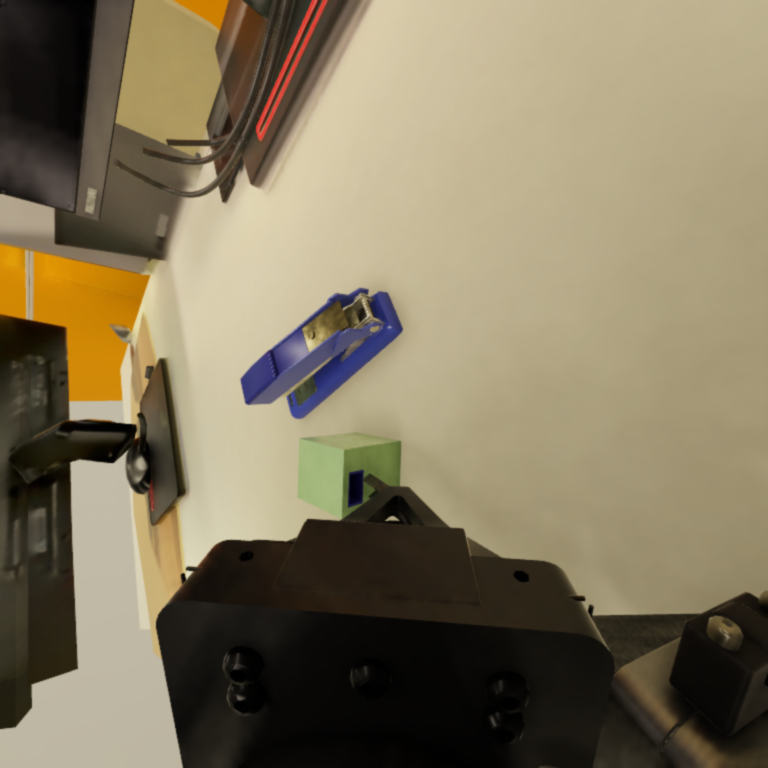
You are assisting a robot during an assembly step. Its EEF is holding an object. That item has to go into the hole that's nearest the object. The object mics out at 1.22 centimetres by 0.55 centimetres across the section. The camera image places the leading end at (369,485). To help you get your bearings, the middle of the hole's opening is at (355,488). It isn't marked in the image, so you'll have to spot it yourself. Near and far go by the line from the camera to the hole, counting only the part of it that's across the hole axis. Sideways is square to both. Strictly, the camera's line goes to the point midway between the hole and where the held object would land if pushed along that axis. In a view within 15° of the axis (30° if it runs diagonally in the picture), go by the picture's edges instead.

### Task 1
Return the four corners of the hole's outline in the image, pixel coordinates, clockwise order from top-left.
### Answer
(350,475), (362,472), (361,501), (349,504)
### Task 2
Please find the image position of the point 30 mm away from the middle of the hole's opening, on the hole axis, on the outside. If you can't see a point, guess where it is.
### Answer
(398,504)
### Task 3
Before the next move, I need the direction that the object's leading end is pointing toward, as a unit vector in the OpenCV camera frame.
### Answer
[-0.64, -0.19, 0.75]
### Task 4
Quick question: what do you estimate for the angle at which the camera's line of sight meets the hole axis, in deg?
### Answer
44
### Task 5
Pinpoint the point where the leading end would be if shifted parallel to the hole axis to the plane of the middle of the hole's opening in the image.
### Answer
(359,481)
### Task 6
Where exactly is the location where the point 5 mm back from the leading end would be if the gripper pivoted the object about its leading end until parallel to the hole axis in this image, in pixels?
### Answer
(375,487)
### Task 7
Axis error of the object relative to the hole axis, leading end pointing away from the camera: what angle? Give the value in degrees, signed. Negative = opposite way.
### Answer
1
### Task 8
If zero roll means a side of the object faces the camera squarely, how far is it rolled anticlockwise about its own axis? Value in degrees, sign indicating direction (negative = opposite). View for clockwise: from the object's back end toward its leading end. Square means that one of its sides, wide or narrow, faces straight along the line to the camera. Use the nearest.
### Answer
-26
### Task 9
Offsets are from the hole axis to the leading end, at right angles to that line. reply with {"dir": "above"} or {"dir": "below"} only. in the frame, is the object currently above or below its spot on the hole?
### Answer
{"dir": "above"}
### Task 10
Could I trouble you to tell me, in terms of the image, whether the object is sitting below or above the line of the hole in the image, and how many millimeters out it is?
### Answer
Above, 3.5 mm
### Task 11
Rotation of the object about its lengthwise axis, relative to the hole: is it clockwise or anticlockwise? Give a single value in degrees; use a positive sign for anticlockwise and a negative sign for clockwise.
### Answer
29
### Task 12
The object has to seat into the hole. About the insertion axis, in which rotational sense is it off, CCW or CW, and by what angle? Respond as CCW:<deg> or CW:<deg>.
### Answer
CCW:29
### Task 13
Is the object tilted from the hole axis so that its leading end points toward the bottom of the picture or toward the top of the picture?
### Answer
up
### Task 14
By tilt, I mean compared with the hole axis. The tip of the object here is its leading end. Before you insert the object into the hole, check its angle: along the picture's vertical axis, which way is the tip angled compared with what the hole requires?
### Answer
Up
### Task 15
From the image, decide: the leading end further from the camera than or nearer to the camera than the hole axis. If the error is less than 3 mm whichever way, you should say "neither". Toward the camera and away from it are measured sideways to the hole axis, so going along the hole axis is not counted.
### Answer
neither
